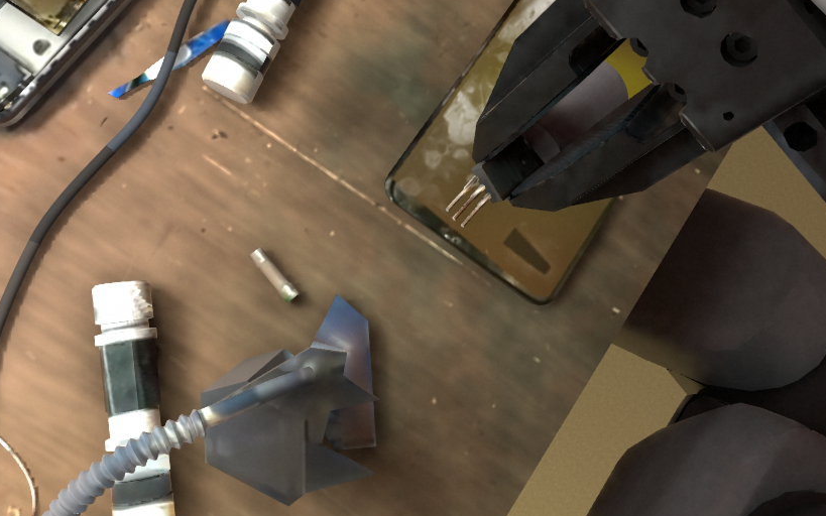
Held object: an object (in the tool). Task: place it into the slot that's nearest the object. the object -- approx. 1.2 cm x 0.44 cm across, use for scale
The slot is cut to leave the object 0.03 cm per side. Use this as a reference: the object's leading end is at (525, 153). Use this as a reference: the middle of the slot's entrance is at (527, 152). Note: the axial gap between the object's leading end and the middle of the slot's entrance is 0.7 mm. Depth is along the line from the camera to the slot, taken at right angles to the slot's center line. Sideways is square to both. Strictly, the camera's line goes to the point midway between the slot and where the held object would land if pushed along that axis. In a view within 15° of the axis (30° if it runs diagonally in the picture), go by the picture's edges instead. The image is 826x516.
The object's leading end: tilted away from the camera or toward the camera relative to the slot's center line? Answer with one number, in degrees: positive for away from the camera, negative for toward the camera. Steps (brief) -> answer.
Leading end at (525, 153)
30 mm back along its center line: (457, 215)
If it were straight, that would be at (458, 216)
The difference has a component of 0.1 px away from the camera
At about 2.25 px/mm, that's 0.1 / 2.25 = 0.0 mm
Its rear end leans asin(0.0 / 30) = 0° that way
Answer: 0

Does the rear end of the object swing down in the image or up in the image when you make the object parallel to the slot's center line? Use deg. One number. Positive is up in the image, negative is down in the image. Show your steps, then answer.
Leading end at (525, 153)
30 mm back along its center line: (457, 215)
If it were straight, that would be at (458, 216)
The difference has a component of 0.8 px up in the image
At about 4.01 px/mm, that's 0.8 / 4.01 = 0.2 mm
Its rear end leans asin(0.2 / 30) = 0° that way
Answer: 0

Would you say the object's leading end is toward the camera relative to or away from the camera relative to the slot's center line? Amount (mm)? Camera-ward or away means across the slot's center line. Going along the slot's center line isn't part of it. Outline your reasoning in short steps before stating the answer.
Leading end at (525, 153), slot at (527, 152)
Gap along the axis ≈ 0.7 mm
Pushed straight in, it lands at (526, 152)
Its miss has a component of 0.4 px away from the camera
Scale that way ≈ 2.42 px/mm
Offset = 0.4 / 2.42 = 0.2 mm
Answer: 0.2 mm away

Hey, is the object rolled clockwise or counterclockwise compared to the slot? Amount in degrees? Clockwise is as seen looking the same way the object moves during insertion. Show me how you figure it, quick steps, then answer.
Across its leading end, its midline runs from (514, 135) to (536, 171)
Matched to the slot, that would run from (511, 136) to (539, 170)
So it's rolled about 13° clockwise
Answer: 13 degrees clockwise

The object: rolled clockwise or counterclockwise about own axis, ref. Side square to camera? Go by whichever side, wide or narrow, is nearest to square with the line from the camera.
Clockwise

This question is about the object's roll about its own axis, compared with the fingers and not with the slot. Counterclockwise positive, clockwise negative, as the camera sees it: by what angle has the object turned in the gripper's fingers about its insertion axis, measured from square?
-14°

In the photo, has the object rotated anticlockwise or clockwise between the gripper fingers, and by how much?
It has rotated 14° clockwise between the fingers.

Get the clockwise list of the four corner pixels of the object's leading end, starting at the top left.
(509, 136), (519, 133), (541, 169), (530, 172)

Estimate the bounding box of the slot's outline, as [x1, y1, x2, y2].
[507, 130, 547, 173]

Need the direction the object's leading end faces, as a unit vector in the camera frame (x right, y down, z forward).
[0.58, -0.57, 0.57]

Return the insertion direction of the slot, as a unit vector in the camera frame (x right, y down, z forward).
[0.58, -0.58, 0.58]

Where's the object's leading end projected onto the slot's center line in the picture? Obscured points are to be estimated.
(526, 153)
